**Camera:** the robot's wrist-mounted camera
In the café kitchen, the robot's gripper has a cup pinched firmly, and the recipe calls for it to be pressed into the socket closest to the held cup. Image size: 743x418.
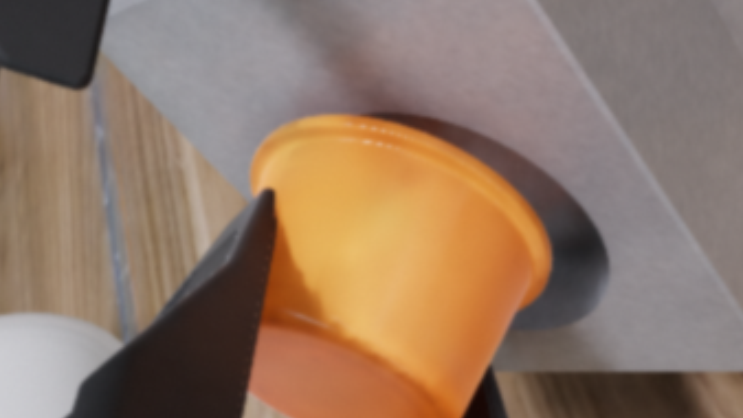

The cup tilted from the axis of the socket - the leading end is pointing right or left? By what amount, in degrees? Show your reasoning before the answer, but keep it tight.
Leading end at (399, 222)
30 mm back along its center line: (344, 350)
If it were straight, that would be at (332, 344)
The difference has a component of 13.1 px right
At about 5.42 px/mm, that's 13.1 / 5.42 = 2.4 mm
Its rear end leans asin(2.4 / 30) = 5° that way, so its leading end points left
Answer: 5° left

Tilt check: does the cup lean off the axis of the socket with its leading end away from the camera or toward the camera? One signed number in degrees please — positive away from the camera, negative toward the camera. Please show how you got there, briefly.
If it were straight, the cup would be seen about 59° from end-on
It's seen about 59° from end-on
Its rear end leans 59 - 59 = 0°
Answer: 0
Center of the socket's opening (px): (451, 231)
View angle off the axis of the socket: 58°
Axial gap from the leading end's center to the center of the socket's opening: 4.2 mm
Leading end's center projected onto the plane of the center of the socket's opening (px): (407, 207)
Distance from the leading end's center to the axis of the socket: 10.1 mm
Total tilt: 5°
